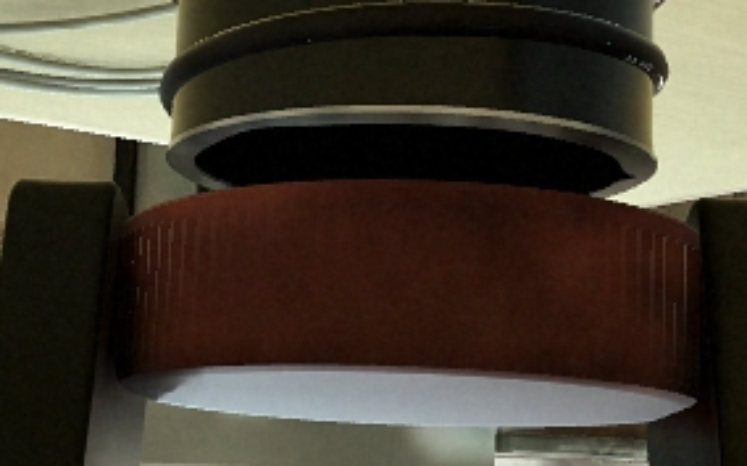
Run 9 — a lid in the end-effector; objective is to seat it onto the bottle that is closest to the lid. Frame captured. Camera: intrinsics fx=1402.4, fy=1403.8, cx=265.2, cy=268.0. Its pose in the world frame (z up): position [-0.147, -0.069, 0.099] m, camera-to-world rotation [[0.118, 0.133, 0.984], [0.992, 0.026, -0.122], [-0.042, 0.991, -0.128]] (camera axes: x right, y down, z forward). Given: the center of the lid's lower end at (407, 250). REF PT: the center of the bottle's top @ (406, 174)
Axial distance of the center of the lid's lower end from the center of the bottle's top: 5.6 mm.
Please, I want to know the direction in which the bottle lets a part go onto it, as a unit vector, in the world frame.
[0.00, 0.00, -1.00]
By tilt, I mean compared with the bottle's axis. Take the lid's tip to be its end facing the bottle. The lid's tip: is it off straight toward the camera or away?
Away, by 3°.
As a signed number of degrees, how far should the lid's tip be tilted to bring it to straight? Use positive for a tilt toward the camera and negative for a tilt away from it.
+3°
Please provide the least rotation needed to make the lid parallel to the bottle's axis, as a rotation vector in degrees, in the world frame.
[0, 3, 0]
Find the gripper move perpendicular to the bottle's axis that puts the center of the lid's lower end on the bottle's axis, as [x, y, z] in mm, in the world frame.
[0.5, -0.3, 0.0]
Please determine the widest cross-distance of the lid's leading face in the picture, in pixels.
589
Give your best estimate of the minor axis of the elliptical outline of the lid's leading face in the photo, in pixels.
119
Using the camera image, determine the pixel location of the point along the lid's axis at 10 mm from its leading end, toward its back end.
(403, 390)
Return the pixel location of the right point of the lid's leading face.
(702, 258)
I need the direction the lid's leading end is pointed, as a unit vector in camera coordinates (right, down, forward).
[0.05, -0.98, 0.18]
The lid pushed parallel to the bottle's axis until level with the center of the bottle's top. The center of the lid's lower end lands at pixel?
(410, 173)
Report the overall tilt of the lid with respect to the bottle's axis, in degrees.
3
